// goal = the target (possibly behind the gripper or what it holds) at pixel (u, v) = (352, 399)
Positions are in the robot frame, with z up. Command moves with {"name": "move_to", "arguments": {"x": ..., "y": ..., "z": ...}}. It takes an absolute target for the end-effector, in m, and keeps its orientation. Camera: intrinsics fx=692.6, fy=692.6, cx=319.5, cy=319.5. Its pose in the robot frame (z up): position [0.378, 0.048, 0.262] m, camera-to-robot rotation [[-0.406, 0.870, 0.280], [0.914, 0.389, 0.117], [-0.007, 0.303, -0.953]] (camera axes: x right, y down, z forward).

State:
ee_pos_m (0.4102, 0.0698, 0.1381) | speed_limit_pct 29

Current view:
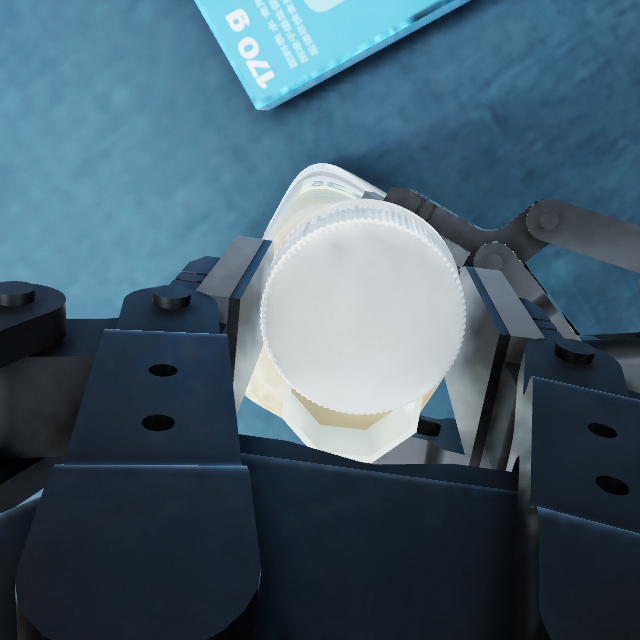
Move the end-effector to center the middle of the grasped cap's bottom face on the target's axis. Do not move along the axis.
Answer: {"name": "move_to", "arguments": {"x": 0.4330, "y": 0.0783, "z": 0.1381}}
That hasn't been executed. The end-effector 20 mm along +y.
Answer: {"name": "move_to", "arguments": {"x": 0.4102, "y": 0.0898, "z": 0.1381}}
